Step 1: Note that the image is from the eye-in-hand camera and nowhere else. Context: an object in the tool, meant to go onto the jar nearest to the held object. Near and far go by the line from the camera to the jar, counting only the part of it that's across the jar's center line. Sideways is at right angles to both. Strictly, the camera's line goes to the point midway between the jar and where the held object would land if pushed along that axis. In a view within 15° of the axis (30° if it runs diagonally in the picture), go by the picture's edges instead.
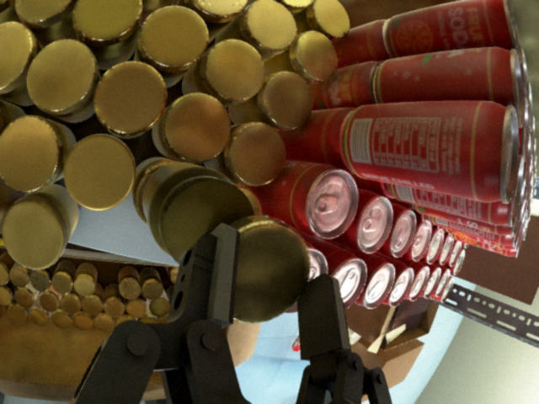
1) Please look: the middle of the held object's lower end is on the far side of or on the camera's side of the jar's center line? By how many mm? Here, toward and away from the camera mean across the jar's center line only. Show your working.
Leading end at (255, 268), jar at (211, 228)
Gap along the axis ≈ 7.0 mm
Pushed straight on, it lands at (248, 262)
Its miss has a component of 49.9 px away from the camera
Scale that way ≈ 1.85 px/mm
Offset = 49.9 / 1.85 = 27.0 mm
Answer: far side, 27.0 mm

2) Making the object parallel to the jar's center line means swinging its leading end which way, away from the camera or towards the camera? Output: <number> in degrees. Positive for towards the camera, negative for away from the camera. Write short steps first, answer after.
Leading end at (255, 268)
10 mm back along its center line: (264, 276)
If it were straight, that would be at (266, 277)
The difference has a component of 1.9 px towards the camera
At about 1.72 px/mm, that's 1.9 / 1.72 = 1.1 mm
Its back end leans asin(1.1 / 10) = 6° that way, so its leading end points away from the camera
Answer: 6

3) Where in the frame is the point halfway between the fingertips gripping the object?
(273, 271)

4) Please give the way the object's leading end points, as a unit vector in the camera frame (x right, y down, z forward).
[-0.43, -0.13, 0.89]
